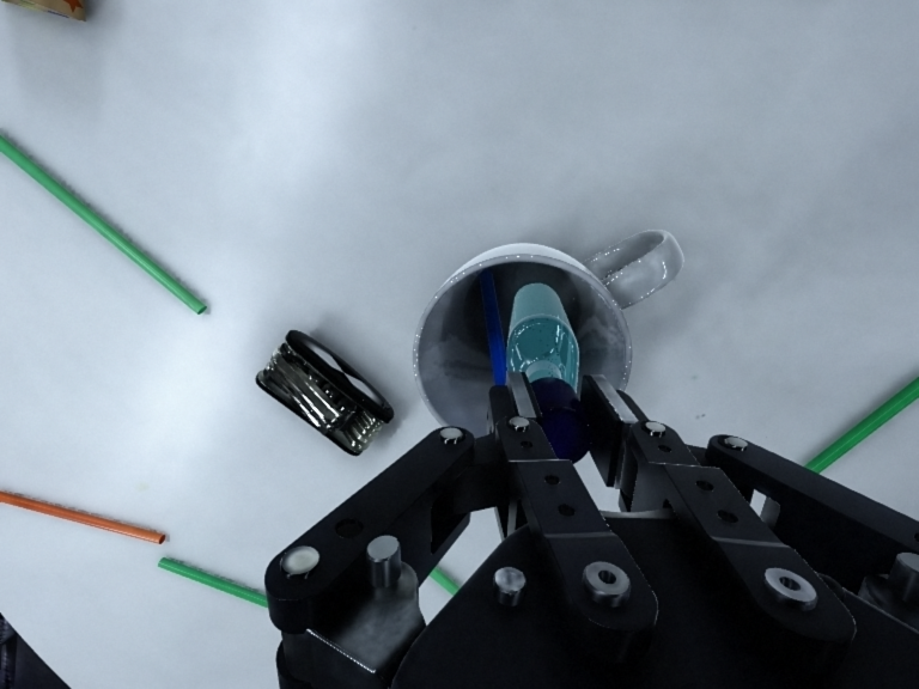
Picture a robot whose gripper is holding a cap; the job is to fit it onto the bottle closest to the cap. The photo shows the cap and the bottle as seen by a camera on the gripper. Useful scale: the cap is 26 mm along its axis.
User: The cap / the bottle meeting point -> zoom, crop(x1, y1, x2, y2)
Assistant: crop(470, 310, 630, 470)
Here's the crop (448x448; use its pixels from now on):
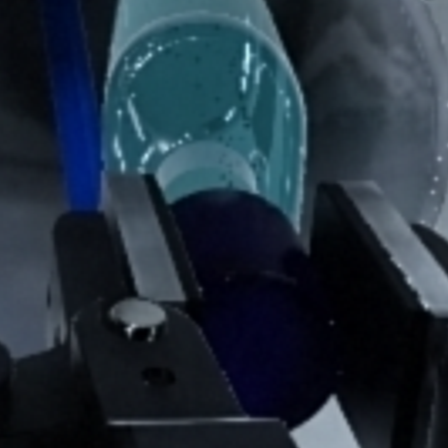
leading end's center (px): (218, 260)
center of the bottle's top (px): (205, 189)
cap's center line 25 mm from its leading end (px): (245, 356)
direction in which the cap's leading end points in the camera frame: [0.06, -0.34, 0.94]
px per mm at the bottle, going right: 6.7
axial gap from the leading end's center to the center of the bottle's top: 19.3 mm
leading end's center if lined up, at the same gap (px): (210, 243)
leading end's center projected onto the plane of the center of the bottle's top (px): (213, 205)
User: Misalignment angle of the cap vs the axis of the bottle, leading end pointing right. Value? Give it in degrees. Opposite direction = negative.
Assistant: -4
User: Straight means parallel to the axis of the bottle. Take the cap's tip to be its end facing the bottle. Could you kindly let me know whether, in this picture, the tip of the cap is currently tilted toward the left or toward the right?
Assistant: The tip is tilted toward the left.
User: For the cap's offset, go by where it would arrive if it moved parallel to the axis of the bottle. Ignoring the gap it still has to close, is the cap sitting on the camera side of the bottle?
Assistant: No
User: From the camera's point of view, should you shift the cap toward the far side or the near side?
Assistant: The near side
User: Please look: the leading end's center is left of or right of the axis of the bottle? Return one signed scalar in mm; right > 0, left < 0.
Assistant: 0.9
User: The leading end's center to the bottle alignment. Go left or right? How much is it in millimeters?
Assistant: left, 0.9 mm
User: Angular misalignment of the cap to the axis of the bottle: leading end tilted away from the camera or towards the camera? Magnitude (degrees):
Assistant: towards, 2 deg
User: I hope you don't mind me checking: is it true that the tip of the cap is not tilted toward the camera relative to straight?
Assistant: No
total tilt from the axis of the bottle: 5 deg
